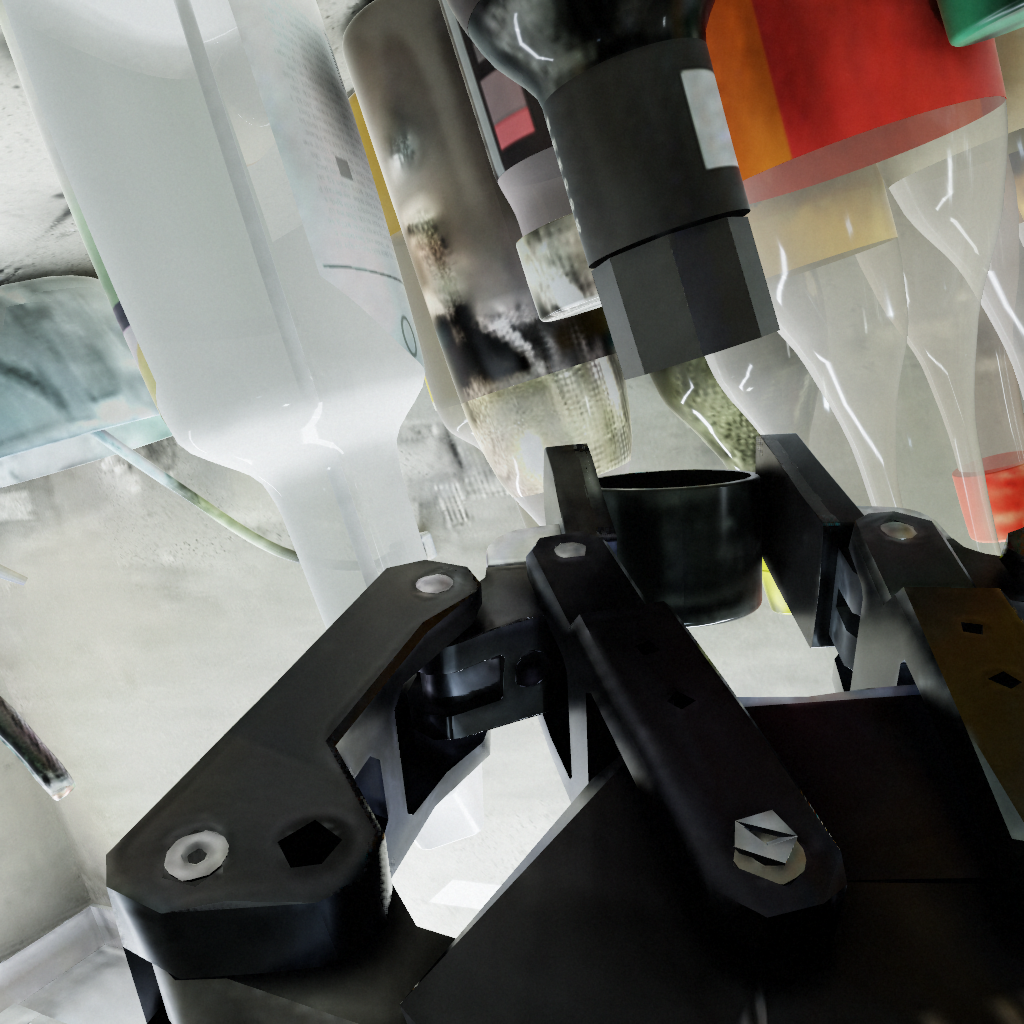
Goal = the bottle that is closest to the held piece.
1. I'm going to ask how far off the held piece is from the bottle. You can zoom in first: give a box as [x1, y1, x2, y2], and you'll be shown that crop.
[370, 190, 900, 720]
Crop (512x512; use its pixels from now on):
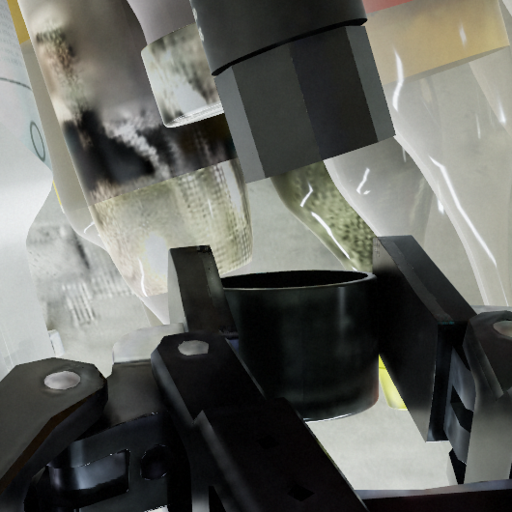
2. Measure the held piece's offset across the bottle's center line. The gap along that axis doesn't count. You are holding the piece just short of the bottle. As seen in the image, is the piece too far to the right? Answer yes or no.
No
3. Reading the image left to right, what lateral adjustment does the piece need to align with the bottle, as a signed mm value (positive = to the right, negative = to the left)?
+12 mm
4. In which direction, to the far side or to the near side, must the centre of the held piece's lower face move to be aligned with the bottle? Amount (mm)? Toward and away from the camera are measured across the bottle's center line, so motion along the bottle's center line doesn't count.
Unclear from this view: probably between 11 mm to the near side and 9 mm to the far side. I'd look again from closer, or from another side.
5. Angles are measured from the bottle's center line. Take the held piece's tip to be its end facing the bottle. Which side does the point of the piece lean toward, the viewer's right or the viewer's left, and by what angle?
The viewer's right, 14°
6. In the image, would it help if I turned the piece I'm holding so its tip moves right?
No
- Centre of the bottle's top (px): (319, 160)
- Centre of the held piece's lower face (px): (286, 278)
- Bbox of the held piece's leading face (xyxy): [198, 267, 376, 289]
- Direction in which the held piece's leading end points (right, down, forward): [-0.07, -0.99, -0.13]
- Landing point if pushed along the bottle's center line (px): (256, 180)
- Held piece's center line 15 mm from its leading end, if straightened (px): (309, 352)
